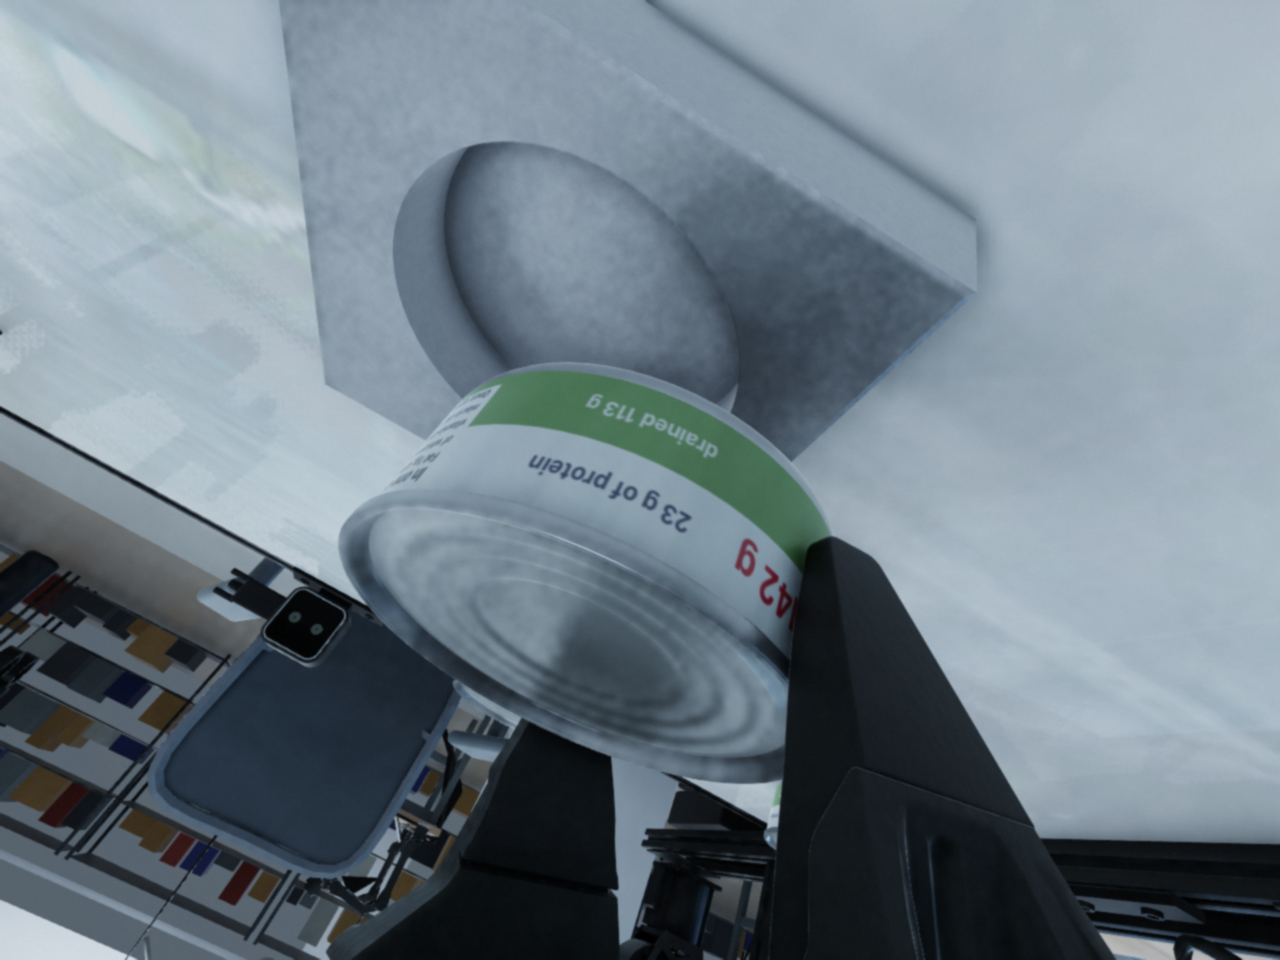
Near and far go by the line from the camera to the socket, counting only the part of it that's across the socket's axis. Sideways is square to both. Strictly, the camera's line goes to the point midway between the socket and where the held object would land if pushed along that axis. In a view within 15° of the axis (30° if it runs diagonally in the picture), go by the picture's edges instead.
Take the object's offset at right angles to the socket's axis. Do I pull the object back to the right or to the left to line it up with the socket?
left
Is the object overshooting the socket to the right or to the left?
right
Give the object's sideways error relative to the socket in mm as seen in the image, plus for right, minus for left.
+34.0 mm
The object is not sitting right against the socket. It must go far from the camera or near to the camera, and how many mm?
Near to the camera, by 1.6 mm.
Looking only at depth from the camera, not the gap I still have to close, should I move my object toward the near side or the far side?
Toward the near side.
